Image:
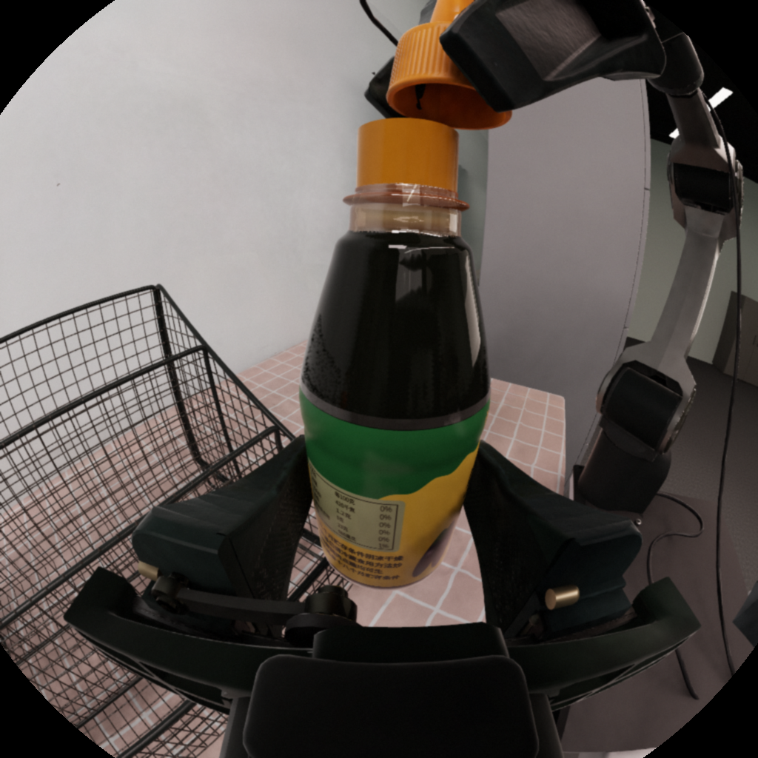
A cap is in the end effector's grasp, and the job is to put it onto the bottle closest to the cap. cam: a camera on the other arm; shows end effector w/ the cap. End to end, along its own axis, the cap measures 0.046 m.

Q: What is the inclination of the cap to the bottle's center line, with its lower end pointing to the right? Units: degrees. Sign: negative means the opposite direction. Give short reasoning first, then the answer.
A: Lower end at (448, 108)
10 mm back along its center line: (452, 78)
If it were straight, that would be at (448, 77)
The difference has a component of 3.5 px to the right
At about 3.92 px/mm, that's 3.5 / 3.92 = 0.9 mm
Its top leans asin(0.9 / 10) = 5° that way, so its lower end points to the left
Final answer: -5

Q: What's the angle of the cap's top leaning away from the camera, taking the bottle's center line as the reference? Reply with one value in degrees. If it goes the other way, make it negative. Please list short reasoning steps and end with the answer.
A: Lower end at (448, 108)
10 mm back along its center line: (452, 78)
If it were straight, that would be at (448, 77)
The difference has a component of 0.6 px further from the camera
At about 1.57 px/mm, that's 0.6 / 1.57 = 0.4 mm
Its top leans asin(0.4 / 10) = 2° that way, so its lower end points nearer to the camera
Final answer: +2

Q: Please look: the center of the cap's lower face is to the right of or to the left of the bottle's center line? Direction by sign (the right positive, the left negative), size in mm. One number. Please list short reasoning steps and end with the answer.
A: Lower end at (448, 108), bottle at (408, 133)
Gap along the axis ≈ 8.2 mm
Pushed straight on, it lands at (448, 136)
Its miss has a component of 40.2 px to the right
Scale that way ≈ 4.02 px/mm
Offset = 40.2 / 4.02 = 10.0 mm
Final answer: +10.0

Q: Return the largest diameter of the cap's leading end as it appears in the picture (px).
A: 127 px

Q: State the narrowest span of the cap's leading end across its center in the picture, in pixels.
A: 47 px

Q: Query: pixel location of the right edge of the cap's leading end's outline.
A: (510, 121)

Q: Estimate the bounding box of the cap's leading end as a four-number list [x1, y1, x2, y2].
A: [385, 79, 512, 130]

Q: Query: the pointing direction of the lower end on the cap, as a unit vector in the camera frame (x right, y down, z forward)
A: [-0.12, 0.90, 0.43]

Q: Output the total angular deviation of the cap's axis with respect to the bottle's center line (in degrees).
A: 6°

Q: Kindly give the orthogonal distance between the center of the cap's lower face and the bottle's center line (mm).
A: 10.0 mm
